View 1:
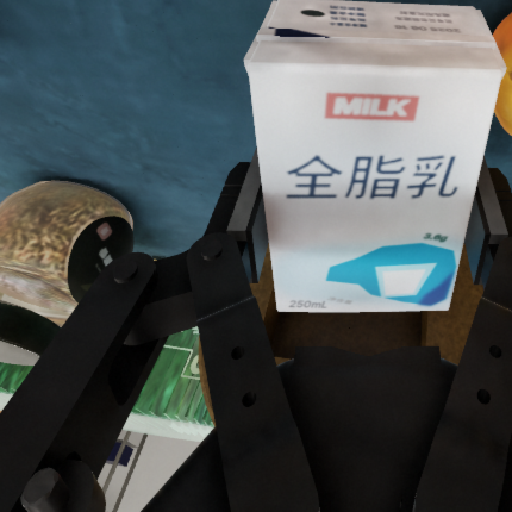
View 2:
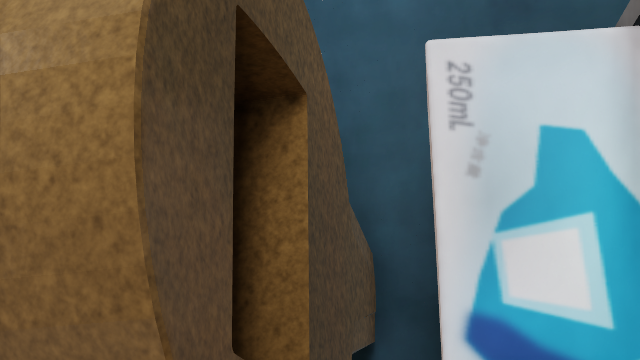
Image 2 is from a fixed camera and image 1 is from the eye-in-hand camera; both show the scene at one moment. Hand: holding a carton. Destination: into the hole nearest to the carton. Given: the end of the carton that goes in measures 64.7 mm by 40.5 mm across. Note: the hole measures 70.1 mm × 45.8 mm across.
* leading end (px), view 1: (365, 263)
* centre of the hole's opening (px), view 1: (348, 305)
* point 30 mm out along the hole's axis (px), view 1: (347, 277)
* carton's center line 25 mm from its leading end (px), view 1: (367, 222)
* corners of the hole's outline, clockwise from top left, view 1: (285, 244), (430, 263), (424, 378), (253, 354)
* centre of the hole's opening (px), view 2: (274, 203)
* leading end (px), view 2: (434, 224)
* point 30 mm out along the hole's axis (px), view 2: (419, 187)
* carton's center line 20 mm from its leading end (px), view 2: (536, 219)
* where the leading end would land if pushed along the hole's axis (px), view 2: (283, 239)
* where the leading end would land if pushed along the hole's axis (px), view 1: (364, 294)
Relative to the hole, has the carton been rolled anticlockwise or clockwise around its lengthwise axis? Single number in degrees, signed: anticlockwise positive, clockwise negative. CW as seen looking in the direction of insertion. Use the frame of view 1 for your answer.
7
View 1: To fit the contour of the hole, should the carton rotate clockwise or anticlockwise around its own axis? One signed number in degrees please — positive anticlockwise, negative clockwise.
-7
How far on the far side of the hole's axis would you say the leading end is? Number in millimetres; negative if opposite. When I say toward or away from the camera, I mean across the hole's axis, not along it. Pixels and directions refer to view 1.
4.4
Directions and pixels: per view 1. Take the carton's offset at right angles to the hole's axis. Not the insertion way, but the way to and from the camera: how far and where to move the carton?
4.4 mm closer to the camera
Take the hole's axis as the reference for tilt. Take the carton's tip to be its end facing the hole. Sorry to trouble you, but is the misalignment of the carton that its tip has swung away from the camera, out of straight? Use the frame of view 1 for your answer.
No
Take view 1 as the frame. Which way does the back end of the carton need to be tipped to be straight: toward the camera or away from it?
The back end needs to be tipped toward the camera.
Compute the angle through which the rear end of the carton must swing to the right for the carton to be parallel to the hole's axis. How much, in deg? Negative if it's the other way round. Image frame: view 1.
-1
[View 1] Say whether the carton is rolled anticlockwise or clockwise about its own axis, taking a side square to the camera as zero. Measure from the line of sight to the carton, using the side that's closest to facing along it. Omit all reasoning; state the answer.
anticlockwise
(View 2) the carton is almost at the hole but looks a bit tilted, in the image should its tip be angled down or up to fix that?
its tip should be angled down.
